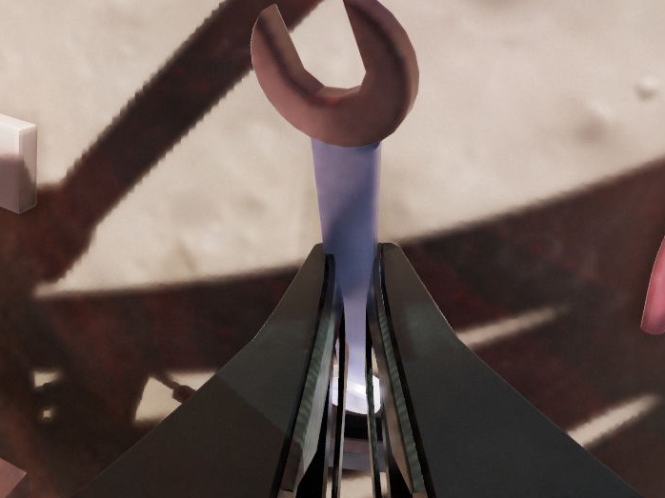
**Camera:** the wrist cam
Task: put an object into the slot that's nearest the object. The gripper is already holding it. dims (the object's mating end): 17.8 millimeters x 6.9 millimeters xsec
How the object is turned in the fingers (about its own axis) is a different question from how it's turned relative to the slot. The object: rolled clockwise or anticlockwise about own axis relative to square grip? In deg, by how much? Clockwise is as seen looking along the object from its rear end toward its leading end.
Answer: Clockwise, 21°
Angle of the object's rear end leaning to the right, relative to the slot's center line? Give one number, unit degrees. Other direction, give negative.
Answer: -1
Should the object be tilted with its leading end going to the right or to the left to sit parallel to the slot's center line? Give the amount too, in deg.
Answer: Left, 1°
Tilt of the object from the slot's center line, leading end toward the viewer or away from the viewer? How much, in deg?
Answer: Away, 1°
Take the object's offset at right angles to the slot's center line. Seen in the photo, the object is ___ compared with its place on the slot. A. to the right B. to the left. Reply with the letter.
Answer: B
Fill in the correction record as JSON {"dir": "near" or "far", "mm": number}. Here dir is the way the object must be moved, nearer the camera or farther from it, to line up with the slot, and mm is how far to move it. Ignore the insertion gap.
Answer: {"dir": "far", "mm": 0.7}
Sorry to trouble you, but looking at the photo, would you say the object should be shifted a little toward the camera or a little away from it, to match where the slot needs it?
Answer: away
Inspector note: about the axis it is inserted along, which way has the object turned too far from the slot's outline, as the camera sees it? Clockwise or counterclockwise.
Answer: clockwise
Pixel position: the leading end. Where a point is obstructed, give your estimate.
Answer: (353, 401)
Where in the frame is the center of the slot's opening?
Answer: (367, 427)
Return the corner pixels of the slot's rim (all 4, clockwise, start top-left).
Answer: (340, 413), (398, 419), (396, 442), (336, 436)
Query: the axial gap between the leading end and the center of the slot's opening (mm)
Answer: 28.6 mm
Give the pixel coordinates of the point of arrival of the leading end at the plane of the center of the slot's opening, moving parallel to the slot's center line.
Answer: (354, 429)
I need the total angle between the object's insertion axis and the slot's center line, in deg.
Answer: 1°
